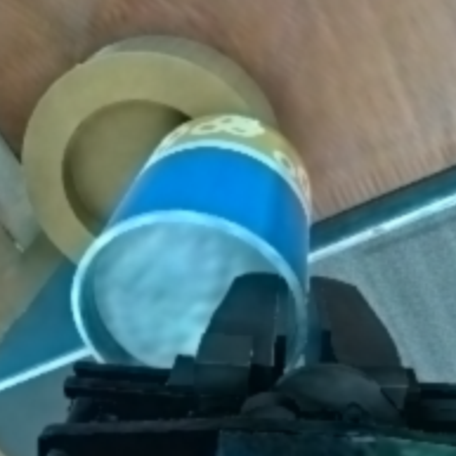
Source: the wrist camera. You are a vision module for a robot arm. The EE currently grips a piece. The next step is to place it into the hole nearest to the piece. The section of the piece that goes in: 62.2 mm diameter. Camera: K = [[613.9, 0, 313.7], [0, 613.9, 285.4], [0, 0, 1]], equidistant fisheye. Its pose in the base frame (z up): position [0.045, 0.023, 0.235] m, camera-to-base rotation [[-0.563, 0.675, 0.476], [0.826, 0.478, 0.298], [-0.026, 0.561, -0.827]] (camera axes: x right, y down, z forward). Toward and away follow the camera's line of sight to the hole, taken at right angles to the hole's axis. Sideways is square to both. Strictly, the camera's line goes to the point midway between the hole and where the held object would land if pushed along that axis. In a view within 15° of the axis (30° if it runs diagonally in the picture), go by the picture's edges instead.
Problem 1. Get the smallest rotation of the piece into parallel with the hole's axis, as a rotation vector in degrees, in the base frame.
[0, 0, 0]
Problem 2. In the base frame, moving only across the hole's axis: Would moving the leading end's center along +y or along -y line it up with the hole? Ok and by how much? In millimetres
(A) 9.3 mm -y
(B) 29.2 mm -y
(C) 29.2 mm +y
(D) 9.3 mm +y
B
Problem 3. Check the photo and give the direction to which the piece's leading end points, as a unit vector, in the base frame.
[0.01, 0.00, -1.00]
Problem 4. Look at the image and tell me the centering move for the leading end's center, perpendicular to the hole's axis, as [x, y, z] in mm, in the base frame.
[15.9, -29.2, 0.0]
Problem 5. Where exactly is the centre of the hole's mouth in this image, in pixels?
(142, 183)
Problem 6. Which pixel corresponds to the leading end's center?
(227, 193)
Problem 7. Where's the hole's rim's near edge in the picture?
(177, 109)
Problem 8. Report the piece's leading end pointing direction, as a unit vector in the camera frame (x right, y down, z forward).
[0.02, -0.56, 0.83]
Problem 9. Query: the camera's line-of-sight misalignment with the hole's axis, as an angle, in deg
30 deg
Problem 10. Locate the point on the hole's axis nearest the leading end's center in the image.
(140, 186)
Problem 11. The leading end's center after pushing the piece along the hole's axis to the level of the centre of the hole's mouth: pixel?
(228, 190)
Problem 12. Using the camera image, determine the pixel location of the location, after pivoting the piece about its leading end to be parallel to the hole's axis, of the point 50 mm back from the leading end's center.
(202, 265)
